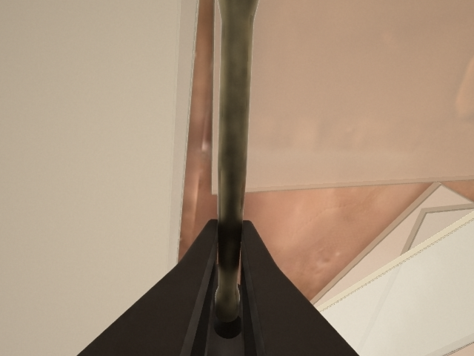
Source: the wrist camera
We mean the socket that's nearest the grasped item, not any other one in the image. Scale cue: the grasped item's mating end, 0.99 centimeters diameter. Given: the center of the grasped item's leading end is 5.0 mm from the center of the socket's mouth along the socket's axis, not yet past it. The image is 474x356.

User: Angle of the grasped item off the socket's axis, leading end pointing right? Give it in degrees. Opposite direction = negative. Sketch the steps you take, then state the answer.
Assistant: Leading end at [226, 313]
50 mm back along its center line: [230, 206]
If it were straight, that would be at [234, 215]
The difference has a component of 5.1 px left
At about 2.91 px/mm, that's 5.1 / 2.91 = 1.8 mm
Its rear end leans asin(1.8 / 50) = 2° that way, so its leading end points right
Final answer: 2
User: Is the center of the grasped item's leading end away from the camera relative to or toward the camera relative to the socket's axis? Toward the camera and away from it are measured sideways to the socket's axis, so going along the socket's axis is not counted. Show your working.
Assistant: Leading end at [226, 313], socket at [228, 324]
Gap along the axis ≈ 5.0 mm
Pushed straight in, it lands at [226, 320]
Its miss has a component of 3.6 px away from the camera
Scale that way ≈ 2.18 px/mm
Offset = 3.6 / 2.18 = 1.7 mm
Final answer: Away
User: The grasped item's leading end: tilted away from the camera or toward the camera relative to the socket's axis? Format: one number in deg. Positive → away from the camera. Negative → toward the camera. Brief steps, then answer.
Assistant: If it were straight, the grasped item would be seen about 36° from end-on
It's seen about 43° from end-on
Its rear end leans 43 - 36 = 7° away from the camera, so its leading end points toward the camera
Final answer: -7
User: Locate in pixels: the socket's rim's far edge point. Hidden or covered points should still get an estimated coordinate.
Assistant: [229, 311]
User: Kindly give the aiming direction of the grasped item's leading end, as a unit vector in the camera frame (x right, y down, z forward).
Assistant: [-0.04, 0.93, 0.37]
